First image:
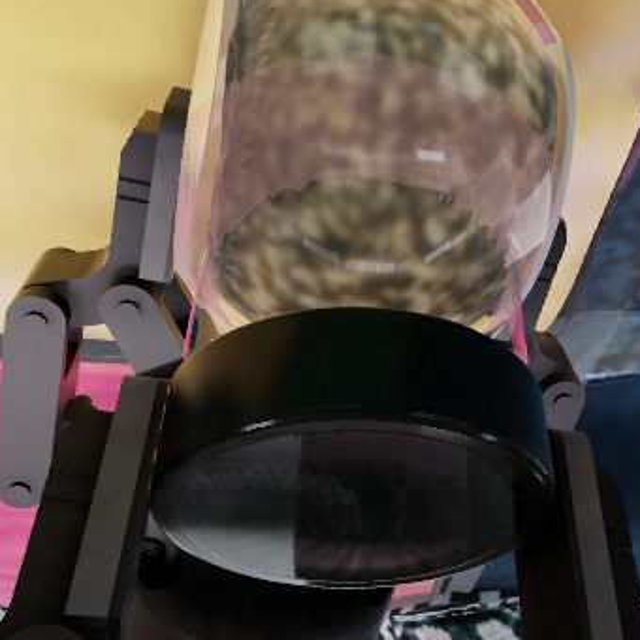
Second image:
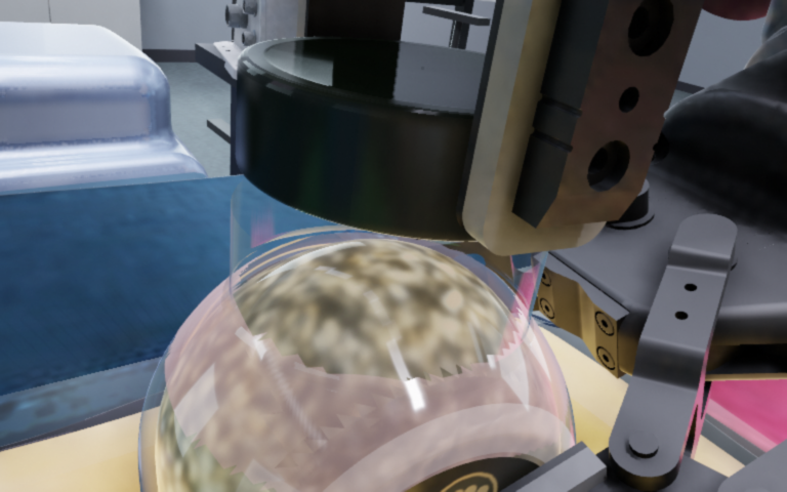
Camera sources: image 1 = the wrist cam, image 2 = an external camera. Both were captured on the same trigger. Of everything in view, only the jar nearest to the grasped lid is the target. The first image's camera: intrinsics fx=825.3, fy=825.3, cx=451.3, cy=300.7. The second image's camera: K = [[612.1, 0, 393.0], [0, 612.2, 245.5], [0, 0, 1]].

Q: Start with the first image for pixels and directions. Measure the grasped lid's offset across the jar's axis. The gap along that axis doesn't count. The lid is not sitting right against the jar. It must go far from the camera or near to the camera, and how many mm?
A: Near to the camera, by 3 mm.
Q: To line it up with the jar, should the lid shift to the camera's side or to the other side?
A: the camera's side
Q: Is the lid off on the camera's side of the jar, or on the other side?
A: the other side
